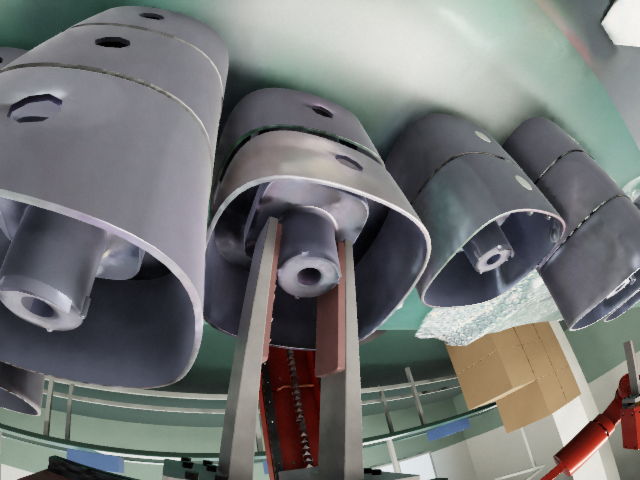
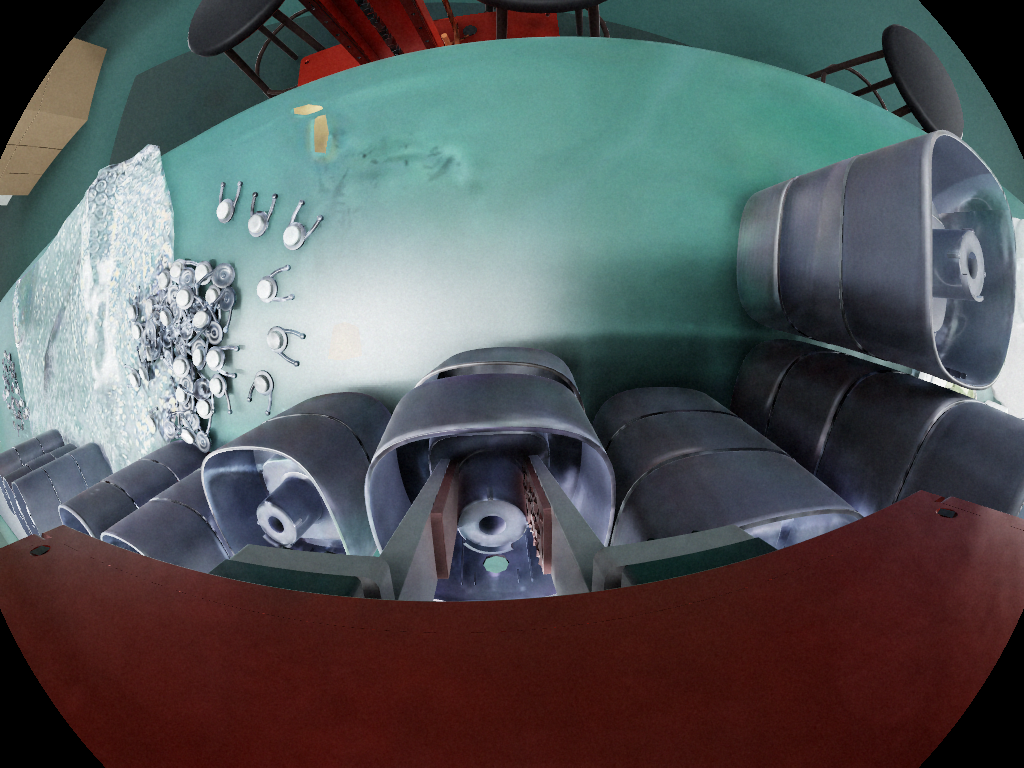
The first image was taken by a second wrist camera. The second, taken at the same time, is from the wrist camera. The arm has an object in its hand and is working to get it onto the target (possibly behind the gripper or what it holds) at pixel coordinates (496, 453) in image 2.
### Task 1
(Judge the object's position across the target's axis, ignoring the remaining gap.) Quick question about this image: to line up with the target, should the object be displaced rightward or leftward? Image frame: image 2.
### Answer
It should be displaced rightward.
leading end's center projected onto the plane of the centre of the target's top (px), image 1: (298, 205)
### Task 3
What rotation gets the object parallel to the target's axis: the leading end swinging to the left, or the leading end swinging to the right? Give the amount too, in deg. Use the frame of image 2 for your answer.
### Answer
10° right
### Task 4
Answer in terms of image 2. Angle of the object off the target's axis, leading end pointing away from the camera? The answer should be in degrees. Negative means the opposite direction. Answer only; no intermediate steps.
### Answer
-6
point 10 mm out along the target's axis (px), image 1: (299, 219)
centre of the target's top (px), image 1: (296, 204)
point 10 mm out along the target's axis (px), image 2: (493, 463)
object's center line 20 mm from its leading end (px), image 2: (491, 493)
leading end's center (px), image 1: (301, 219)
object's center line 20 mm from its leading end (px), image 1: (305, 247)
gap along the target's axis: 1.01 cm
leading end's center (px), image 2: (489, 463)
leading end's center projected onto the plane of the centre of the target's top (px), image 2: (492, 453)
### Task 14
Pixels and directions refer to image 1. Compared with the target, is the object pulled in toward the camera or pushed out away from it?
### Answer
Pushed out
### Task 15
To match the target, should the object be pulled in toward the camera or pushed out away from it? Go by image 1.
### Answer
Pulled in
